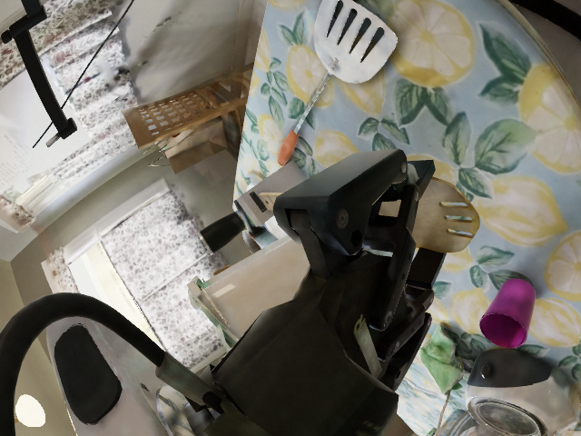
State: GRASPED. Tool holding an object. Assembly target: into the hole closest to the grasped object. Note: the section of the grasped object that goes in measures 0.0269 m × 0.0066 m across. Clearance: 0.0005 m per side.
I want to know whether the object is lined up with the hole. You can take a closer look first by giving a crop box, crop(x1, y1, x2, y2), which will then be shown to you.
crop(210, 140, 310, 240)
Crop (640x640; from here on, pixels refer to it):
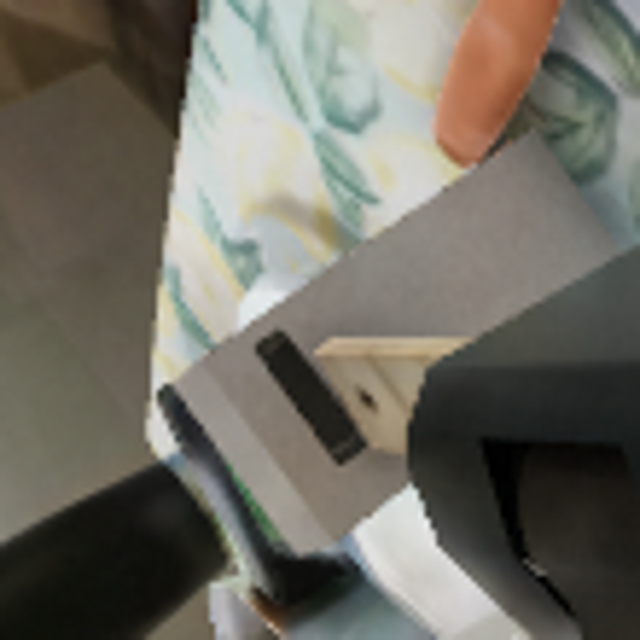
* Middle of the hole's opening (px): x=310, y=396
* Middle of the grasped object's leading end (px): x=352, y=393
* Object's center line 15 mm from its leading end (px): x=384, y=395
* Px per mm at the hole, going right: 4.4
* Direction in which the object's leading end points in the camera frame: [-0.53, -0.09, 0.84]
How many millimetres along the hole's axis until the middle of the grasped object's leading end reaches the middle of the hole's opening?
Hard to tell at this size: probably 0 to 19 mm. A closer look would help.
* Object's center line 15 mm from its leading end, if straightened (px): x=372, y=381
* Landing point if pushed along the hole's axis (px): x=345, y=398
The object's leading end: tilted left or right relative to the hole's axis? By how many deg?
11 degrees left
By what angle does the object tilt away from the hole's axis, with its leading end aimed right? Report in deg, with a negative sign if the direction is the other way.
-11
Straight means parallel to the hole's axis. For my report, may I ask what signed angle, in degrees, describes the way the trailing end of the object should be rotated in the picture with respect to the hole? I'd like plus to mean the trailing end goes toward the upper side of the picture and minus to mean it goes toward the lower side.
+11°
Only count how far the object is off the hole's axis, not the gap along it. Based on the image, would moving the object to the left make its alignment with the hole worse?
No
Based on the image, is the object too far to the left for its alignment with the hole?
No
